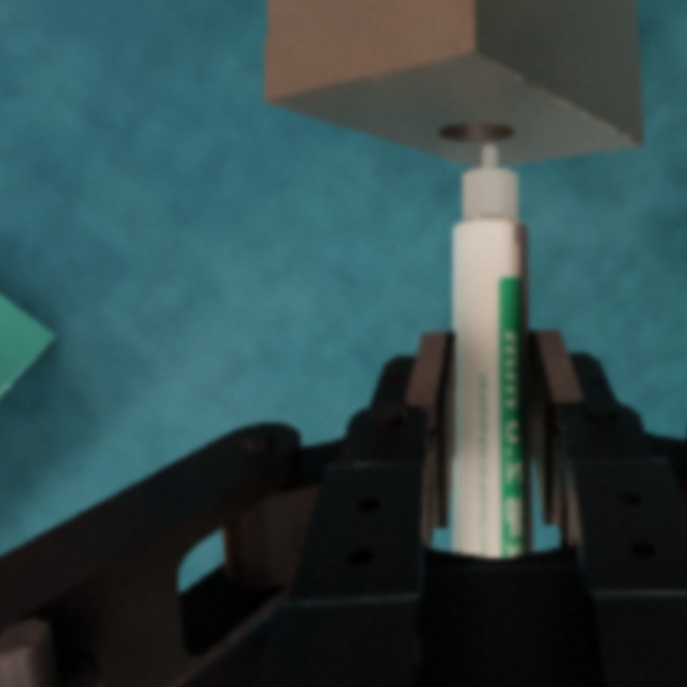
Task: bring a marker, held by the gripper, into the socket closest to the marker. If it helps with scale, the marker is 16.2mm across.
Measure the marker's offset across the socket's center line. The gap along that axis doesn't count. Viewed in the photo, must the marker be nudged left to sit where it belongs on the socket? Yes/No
Yes
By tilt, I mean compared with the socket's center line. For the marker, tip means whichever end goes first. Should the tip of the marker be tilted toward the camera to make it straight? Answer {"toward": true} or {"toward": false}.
{"toward": true}
